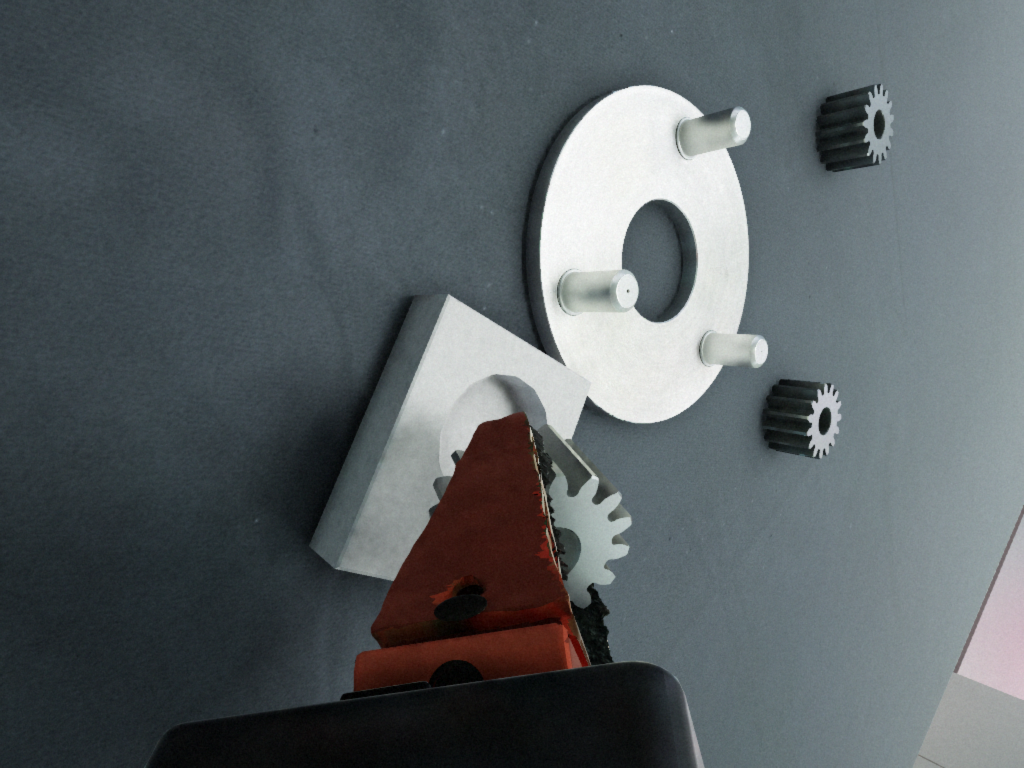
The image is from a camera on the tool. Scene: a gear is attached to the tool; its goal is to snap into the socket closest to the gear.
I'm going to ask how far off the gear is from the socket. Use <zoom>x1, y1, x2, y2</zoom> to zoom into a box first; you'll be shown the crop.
<zoom>200, 308, 660, 768</zoom>
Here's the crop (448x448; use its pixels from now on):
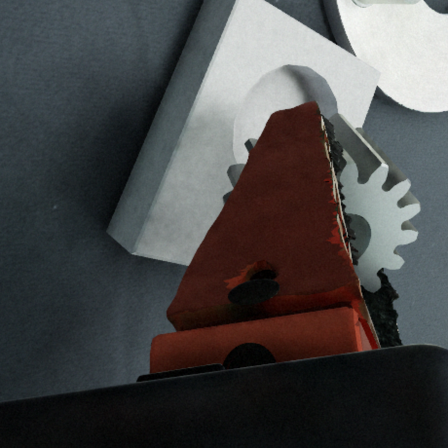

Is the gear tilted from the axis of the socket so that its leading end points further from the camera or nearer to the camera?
Further

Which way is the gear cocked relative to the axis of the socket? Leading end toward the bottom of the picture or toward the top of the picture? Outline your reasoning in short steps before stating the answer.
Leading end at [301, 181]
10 mm back along its center line: [314, 203]
If it were straight, that would be at [326, 191]
The difference has a component of 14.9 px toward the bottom of the picture
At about 4.06 px/mm, that's 14.9 / 4.06 = 3.7 mm
Its back end leans asin(3.7 / 10) = 22° that way, so its leading end points toward the top of the picture
=> Up

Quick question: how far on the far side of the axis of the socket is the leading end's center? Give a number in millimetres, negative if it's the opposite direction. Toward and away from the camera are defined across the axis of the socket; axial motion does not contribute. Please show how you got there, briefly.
Leading end at [301, 181], socket at [289, 130]
Gap along the axis ≈ 30.1 mm
Pushed straight in, it lands at [239, 156]
Its miss has a component of 38.6 px nearer to the camera
Scale that way ≈ 2.52 px/mm
Offset = 38.6 / 2.52 = 15.3 mm
=> -15.3

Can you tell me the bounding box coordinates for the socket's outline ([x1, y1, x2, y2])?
[233, 64, 339, 196]

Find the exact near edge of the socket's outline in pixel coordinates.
[237, 111]

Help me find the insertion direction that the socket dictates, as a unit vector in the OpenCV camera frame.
[-0.63, -0.10, 0.77]

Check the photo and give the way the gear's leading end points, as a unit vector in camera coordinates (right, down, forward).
[-0.35, -0.39, 0.85]
